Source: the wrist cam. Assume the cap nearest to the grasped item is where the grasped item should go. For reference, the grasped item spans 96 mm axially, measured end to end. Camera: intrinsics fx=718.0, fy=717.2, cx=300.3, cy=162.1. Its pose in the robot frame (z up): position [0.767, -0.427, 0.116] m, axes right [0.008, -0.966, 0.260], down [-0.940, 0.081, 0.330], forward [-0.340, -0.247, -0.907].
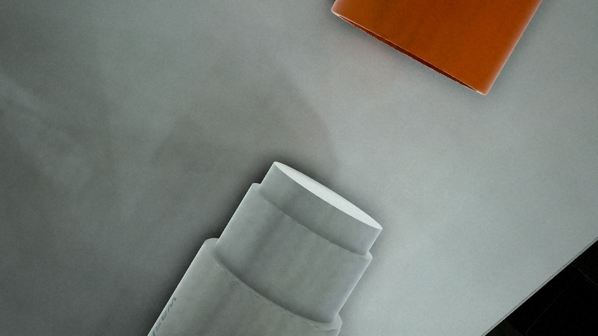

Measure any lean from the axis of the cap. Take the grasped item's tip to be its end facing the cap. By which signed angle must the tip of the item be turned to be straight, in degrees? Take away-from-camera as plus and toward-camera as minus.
-6°
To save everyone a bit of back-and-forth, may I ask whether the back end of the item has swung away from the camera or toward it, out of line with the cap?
Toward
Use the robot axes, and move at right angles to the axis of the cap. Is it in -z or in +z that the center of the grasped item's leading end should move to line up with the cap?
+z
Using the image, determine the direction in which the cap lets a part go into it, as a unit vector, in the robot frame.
[0.87, -0.48, 0.00]
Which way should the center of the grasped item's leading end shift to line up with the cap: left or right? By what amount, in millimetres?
Left, 0.1 mm
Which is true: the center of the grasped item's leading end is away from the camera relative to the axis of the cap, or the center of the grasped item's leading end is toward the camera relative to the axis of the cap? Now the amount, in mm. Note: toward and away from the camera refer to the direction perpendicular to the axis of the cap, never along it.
Unclear from this view: somewhere between 6.0 mm toward and 20.0 mm away. I'd look again from closer, or from another side.
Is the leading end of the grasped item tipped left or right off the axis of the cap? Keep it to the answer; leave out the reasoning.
Right
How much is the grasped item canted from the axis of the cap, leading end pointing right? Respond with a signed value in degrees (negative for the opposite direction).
2
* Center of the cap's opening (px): (407, 53)
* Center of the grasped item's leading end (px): (328, 194)
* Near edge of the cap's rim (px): (408, 51)
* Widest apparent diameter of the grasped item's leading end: 127 px
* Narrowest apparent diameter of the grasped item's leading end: 12 px
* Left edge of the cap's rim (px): (338, 15)
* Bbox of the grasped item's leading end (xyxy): [274, 161, 382, 229]
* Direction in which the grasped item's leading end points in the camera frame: [0.52, -0.85, -0.08]
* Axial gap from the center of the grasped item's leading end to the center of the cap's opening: 26.3 mm
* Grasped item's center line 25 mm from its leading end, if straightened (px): (258, 318)
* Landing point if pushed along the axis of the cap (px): (407, 54)
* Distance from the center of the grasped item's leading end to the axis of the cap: 3.5 mm
